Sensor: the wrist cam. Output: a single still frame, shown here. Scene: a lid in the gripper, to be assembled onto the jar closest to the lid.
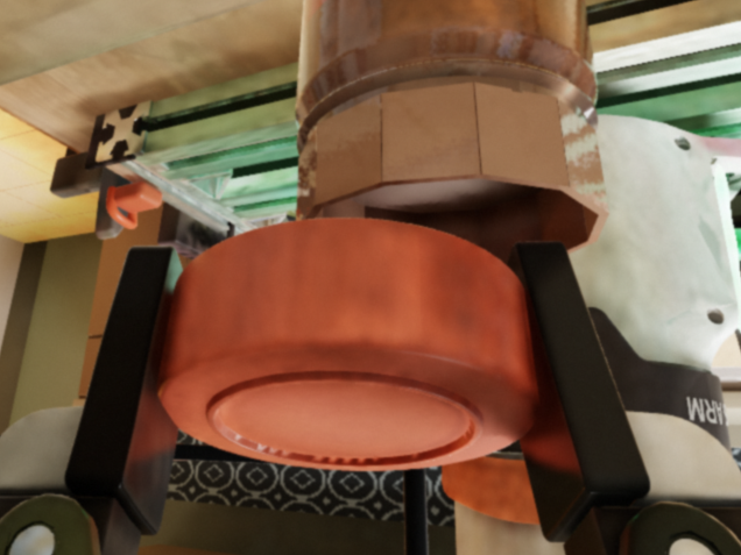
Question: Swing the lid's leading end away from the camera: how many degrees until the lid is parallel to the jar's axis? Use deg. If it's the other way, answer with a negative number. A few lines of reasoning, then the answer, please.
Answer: If it were straight, the lid would be seen about 78° from end-on
It's seen about 63° from end-on
Its tail end leans 78 - 63 = 15° towards the camera, so its leading end points away from the camera
=> -15
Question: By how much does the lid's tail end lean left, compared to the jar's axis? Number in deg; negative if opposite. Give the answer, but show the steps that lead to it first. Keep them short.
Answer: Leading end at [345, 317]
10 mm back along its center line: [344, 375]
If it were straight, that would be at [344, 380]
The difference has a component of 1.5 px right
At about 6.38 px/mm, that's 1.5 / 6.38 = 0.2 mm
Its tail end leans asin(0.2 / 10) = 1° that way, so its leading end points left
=> -1
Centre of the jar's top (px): [443, 236]
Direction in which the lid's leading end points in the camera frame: [0.06, -0.79, 0.61]
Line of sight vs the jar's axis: 71°
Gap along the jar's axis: 13.9 mm
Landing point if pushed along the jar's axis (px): [346, 237]
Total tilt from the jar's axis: 15°
